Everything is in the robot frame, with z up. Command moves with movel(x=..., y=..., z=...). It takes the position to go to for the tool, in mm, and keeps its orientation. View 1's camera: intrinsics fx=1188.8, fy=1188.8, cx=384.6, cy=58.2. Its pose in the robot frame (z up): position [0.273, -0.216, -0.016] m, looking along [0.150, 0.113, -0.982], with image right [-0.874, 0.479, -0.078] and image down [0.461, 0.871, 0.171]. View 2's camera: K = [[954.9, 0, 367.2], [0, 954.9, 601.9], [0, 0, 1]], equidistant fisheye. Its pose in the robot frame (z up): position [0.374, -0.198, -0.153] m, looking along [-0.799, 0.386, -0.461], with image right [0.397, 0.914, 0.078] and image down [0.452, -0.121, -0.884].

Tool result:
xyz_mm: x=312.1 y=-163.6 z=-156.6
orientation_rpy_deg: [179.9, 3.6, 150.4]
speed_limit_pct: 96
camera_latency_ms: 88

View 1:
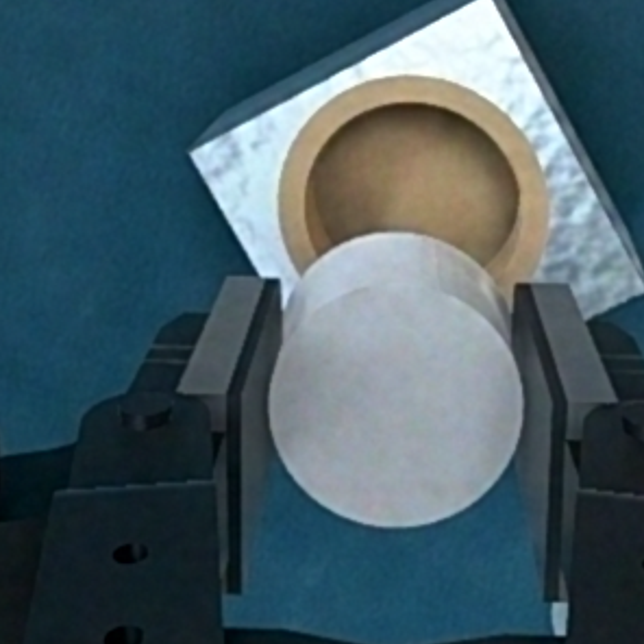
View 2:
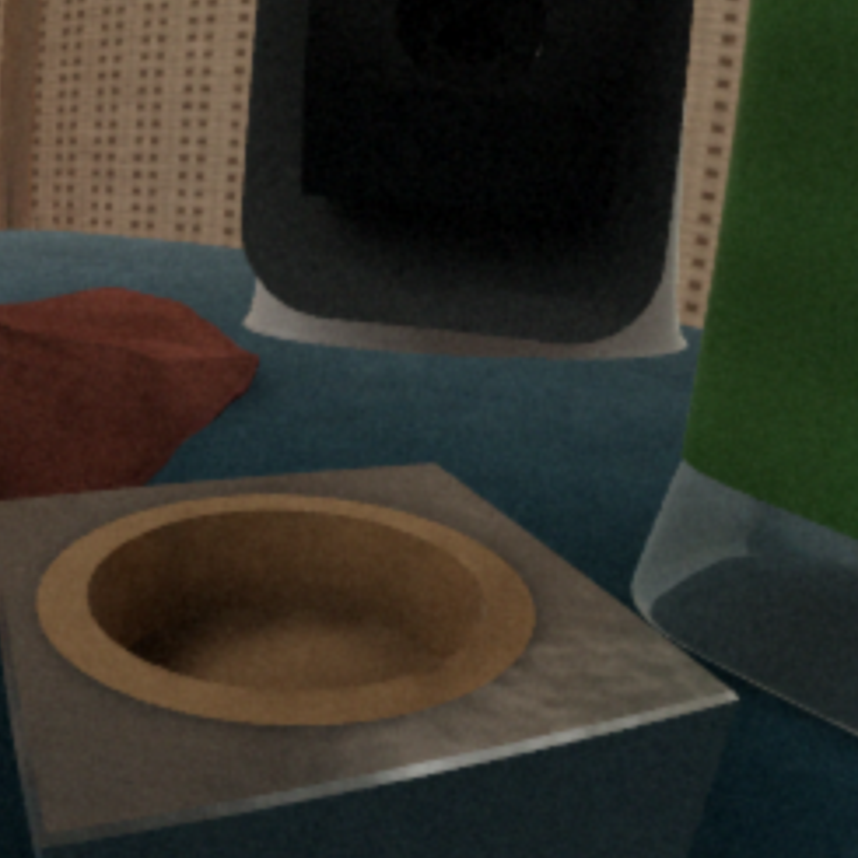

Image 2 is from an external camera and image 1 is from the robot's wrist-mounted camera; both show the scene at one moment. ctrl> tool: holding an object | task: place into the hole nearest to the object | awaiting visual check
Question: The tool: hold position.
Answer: movel(x=312.1, y=-163.6, z=-156.6)
